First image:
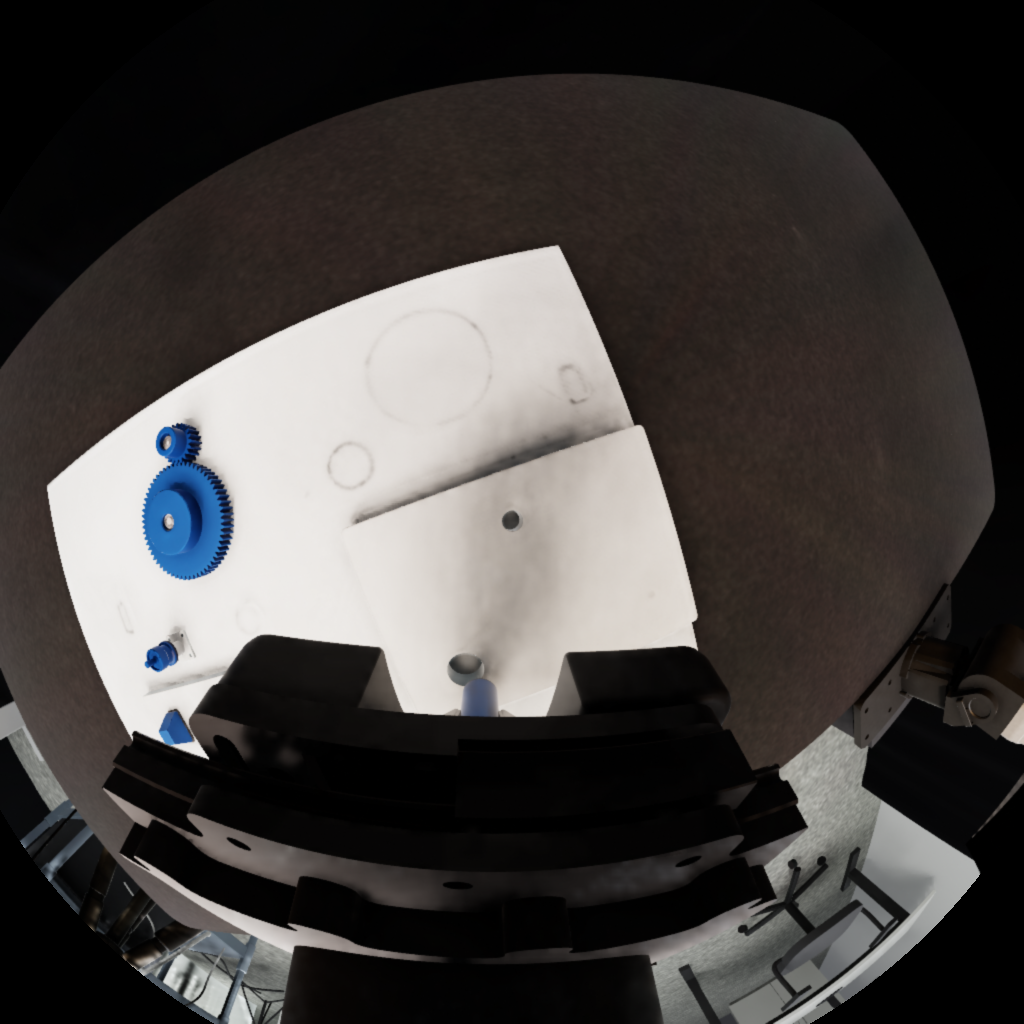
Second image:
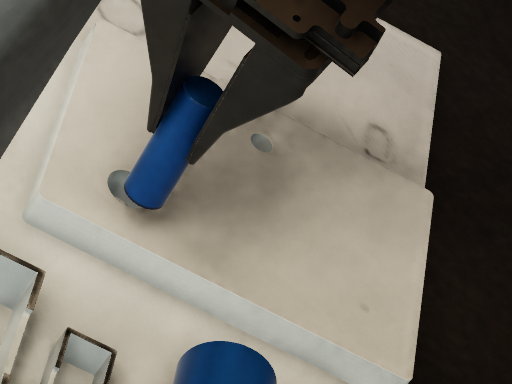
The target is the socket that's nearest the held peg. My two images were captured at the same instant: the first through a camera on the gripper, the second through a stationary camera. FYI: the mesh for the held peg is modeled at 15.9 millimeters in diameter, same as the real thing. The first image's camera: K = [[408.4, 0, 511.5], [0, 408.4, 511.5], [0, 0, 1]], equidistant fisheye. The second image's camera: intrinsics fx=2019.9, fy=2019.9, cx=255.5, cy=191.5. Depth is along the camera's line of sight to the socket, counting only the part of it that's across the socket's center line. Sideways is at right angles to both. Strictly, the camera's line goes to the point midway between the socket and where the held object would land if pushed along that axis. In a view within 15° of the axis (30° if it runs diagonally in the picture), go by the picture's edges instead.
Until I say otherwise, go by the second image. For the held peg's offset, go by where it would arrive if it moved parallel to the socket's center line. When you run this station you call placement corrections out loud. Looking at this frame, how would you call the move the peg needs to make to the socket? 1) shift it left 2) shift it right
1
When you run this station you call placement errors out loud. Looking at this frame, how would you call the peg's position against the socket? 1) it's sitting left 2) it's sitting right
2
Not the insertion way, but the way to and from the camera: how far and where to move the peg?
8.7 mm farther from the camera
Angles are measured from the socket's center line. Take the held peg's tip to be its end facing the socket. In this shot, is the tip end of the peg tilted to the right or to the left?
It's tilted to the right.
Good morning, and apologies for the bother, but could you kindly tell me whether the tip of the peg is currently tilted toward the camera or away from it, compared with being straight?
Toward
